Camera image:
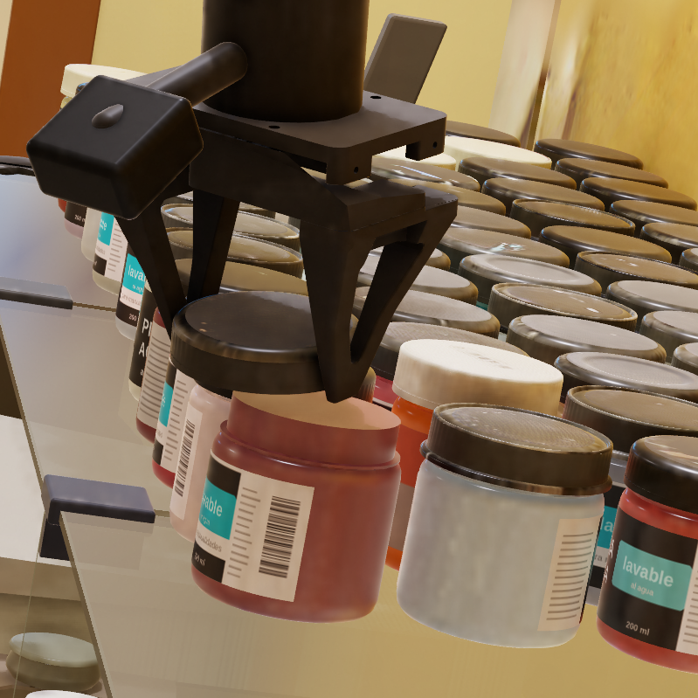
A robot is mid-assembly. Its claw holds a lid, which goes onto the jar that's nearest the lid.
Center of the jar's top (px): (316, 406)
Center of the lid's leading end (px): (266, 359)
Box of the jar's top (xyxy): [231, 383, 401, 429]
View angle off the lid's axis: 70°
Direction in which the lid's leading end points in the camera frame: [-0.07, 0.93, 0.36]
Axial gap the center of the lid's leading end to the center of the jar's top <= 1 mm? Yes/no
No
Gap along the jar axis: 1.3 cm
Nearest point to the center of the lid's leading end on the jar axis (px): (323, 372)
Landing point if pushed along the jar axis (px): (260, 393)
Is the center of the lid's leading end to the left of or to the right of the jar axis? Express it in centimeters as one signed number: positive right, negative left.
-2.1
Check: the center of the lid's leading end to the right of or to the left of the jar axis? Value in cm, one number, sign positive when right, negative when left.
-2.1
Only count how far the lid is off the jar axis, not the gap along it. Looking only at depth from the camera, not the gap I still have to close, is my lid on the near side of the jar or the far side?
It's on the far side.
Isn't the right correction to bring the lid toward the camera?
Yes
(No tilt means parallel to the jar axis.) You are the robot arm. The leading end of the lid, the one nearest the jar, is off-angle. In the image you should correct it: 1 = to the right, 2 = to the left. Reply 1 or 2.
2
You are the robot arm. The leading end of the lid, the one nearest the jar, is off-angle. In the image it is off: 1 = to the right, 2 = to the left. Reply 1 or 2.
1
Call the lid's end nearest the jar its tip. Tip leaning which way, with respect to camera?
Away from the camera.
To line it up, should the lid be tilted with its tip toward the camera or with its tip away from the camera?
Tilt it 10° with its tip toward the camera.
